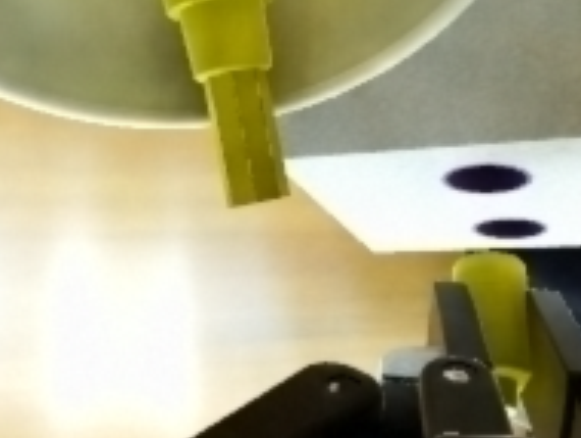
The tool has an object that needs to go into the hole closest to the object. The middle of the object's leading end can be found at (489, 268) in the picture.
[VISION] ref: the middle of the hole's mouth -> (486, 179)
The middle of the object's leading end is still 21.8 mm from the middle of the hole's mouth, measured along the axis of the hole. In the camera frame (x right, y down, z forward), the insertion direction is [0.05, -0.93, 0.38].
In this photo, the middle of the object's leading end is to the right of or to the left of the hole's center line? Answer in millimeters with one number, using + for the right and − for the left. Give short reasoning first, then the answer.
Leading end at (489, 268), hole at (486, 179)
Gap along the axis ≈ 21.8 mm
Pushed straight in, it lands at (487, 177)
Its miss has a component of 0.8 px to the right
Scale that way ≈ 4.31 px/mm
Offset = 0.8 / 4.31 = 0.2 mm
Answer: 0.2
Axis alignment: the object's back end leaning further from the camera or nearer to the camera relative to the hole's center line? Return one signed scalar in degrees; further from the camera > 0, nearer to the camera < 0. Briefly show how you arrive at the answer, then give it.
If it were straight, the object would be seen about 76° from end-on
It's seen about 62° from end-on
Its back end leans 76 - 62 = 14° nearer to the camera, so its leading end points further from the camera
Answer: -14
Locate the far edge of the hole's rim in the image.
(487, 192)
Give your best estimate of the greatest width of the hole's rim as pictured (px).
81 px
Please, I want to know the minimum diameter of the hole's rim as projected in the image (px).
27 px
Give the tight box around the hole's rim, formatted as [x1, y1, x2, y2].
[446, 165, 527, 192]
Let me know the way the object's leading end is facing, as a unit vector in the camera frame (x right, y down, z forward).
[0.08, -0.80, 0.59]
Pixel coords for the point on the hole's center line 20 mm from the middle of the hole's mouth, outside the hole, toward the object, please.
(488, 262)
